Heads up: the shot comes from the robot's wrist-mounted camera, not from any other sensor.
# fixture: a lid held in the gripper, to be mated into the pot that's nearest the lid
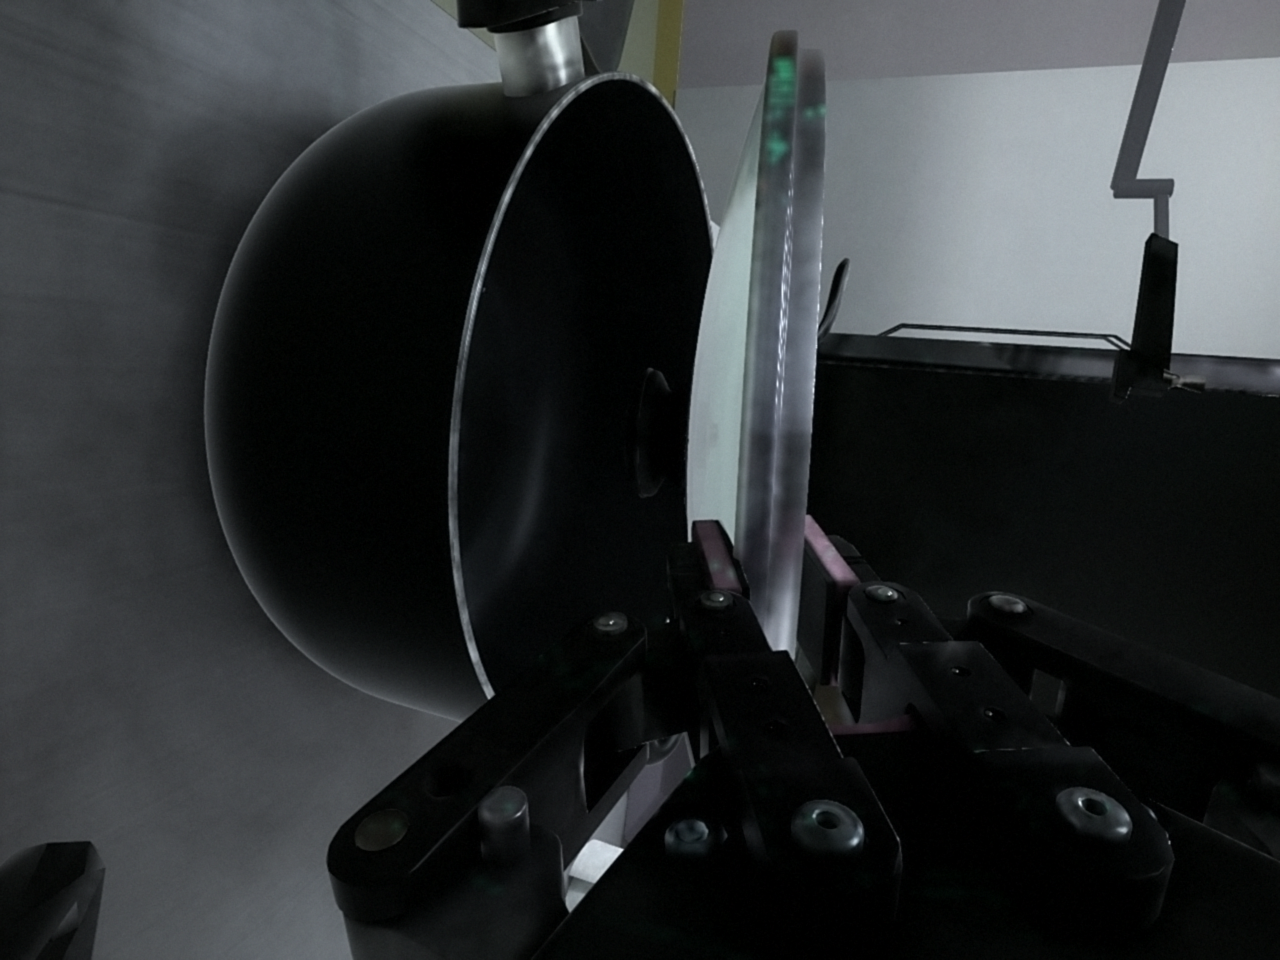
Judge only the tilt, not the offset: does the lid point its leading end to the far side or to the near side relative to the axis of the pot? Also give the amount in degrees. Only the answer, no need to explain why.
near side, 10°

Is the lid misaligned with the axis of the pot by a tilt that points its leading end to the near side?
yes

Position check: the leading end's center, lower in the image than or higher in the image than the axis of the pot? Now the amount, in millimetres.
lower, 2.3 mm

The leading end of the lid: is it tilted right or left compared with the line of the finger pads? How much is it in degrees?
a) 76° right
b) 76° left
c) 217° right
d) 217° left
b

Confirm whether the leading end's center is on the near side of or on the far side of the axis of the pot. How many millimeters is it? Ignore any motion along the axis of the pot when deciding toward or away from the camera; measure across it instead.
near side, 17.7 mm

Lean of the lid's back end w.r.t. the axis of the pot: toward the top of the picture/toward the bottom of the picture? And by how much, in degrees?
up, 3°

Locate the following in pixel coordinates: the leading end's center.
(626, 433)

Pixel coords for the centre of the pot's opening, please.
(635, 427)

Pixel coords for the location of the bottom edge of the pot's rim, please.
(602, 725)

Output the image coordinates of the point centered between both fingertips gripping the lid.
(747, 555)

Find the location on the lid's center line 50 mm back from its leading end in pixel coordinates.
(765, 440)

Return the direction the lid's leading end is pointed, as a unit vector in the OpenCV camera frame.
[-0.98, -0.06, 0.17]

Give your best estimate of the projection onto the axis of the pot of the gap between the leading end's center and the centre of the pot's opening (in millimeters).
3.3 mm

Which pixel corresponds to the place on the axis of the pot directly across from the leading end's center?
(643, 428)

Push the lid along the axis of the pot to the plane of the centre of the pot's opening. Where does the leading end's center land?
(618, 432)
